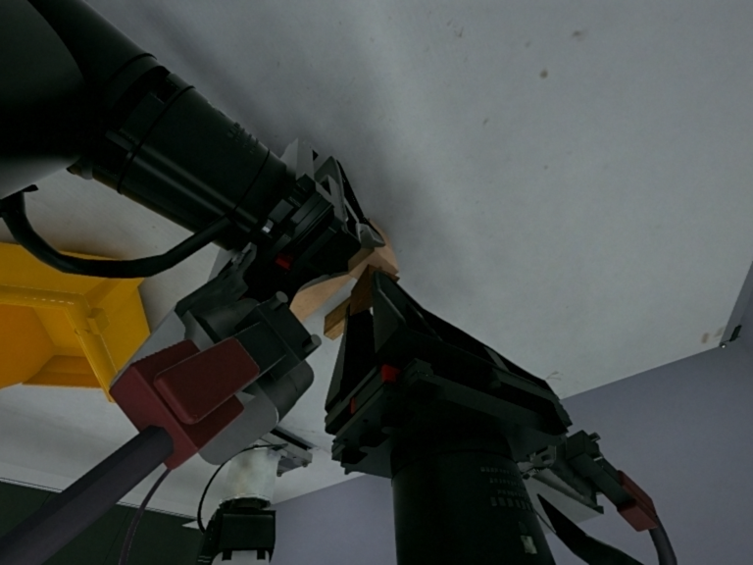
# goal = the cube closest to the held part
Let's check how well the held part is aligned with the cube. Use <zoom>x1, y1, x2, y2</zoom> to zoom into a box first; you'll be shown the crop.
<zoom>330, 240, 430, 340</zoom>
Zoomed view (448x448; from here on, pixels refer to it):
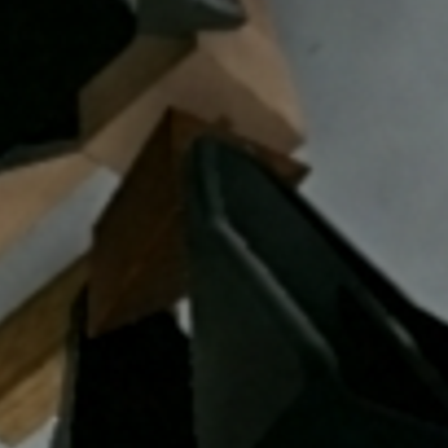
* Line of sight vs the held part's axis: 38°
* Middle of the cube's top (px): (196,146)
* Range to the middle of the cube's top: 22.6 cm
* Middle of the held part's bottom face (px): (199,196)

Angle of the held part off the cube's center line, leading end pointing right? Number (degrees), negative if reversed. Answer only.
3

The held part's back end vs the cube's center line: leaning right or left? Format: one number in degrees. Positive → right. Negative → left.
-3

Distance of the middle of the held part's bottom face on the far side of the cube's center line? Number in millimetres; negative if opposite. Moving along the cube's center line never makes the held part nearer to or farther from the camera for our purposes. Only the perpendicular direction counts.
-0.2

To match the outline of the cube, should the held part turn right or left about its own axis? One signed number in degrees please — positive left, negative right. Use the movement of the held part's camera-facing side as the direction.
-18

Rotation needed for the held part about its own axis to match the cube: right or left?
Right
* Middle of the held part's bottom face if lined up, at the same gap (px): (204,196)
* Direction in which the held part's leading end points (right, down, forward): [-0.05, -0.61, 0.79]
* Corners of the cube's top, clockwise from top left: (78,150), (200,45), (311,142), (192,236)
